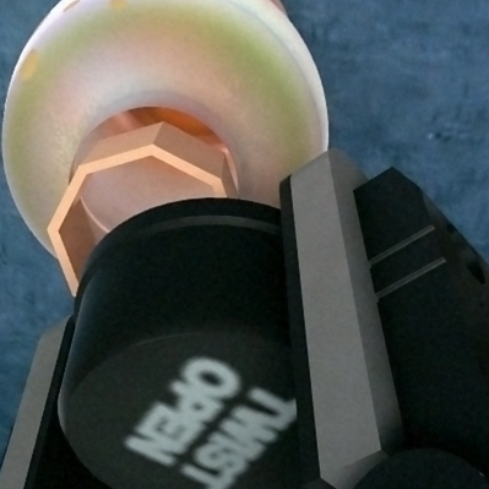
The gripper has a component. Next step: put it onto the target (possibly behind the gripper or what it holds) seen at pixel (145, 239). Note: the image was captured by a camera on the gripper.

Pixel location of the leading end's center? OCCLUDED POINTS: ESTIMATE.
(218, 305)
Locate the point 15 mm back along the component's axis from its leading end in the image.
(211, 417)
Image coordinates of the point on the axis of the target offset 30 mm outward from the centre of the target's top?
(102, 356)
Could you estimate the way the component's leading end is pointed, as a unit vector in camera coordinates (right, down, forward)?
[0.00, -0.54, 0.84]
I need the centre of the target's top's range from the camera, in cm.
10.5 cm
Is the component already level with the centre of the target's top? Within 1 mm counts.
No
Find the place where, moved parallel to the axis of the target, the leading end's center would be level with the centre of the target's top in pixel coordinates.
(223, 248)
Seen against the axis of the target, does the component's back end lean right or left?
Right
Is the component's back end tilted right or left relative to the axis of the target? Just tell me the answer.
Right
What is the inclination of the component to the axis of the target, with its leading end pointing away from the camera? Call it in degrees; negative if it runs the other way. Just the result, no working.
-19
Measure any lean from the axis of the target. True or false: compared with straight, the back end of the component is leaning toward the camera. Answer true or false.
false
